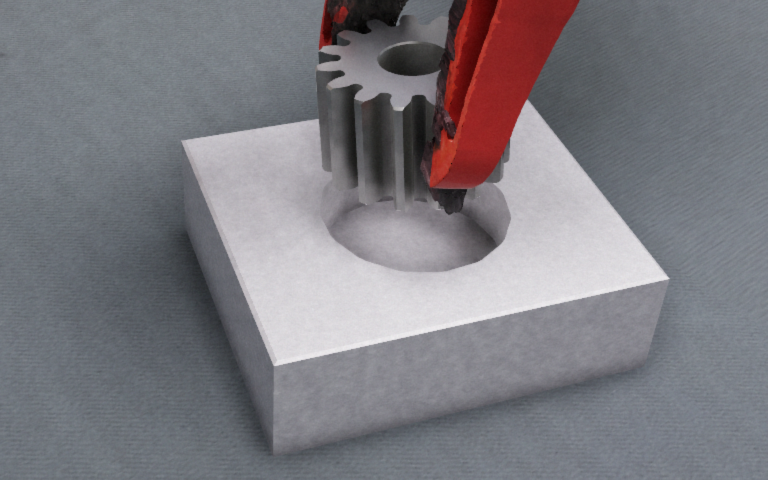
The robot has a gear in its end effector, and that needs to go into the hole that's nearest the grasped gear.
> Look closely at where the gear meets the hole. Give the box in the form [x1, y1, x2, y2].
[230, 0, 600, 370]
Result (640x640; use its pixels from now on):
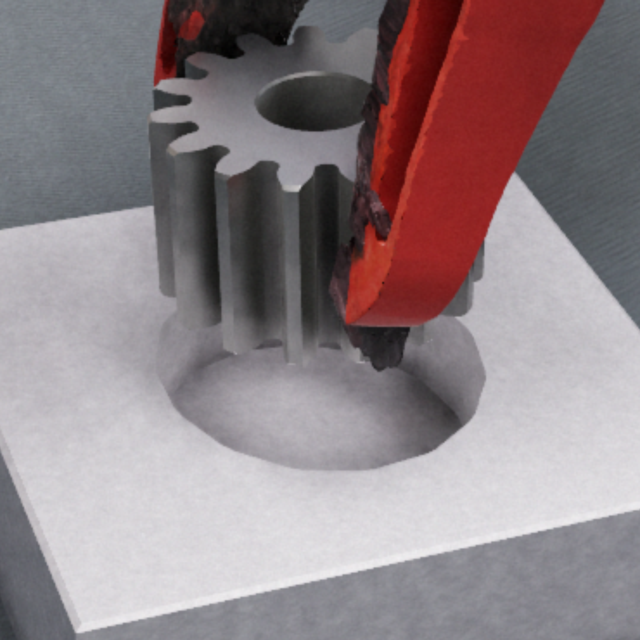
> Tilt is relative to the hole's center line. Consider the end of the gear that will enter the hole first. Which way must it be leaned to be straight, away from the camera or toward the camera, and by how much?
Away from the camera, 3°
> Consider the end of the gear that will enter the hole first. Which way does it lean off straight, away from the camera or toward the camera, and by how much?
Toward the camera, 3°
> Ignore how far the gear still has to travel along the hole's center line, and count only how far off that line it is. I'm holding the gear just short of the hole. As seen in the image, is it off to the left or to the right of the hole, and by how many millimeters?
To the left, 1 mm
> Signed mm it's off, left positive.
1 mm
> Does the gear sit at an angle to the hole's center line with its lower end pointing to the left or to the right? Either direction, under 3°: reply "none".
Right
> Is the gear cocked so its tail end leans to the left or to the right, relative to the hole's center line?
Left
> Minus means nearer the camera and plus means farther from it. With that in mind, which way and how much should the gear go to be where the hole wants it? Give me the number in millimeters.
+2 mm
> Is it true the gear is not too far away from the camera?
Yes
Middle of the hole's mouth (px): (320, 360)
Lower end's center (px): (320, 274)
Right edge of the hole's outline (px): (485, 377)
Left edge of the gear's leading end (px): (159, 272)
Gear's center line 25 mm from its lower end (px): (317, 105)
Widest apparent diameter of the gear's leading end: 323 px
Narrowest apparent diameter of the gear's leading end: 175 px
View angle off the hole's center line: 51°
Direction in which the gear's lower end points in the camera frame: [0.03, 0.80, 0.60]
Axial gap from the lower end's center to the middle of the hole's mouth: 16 mm
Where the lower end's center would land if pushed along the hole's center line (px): (311, 369)
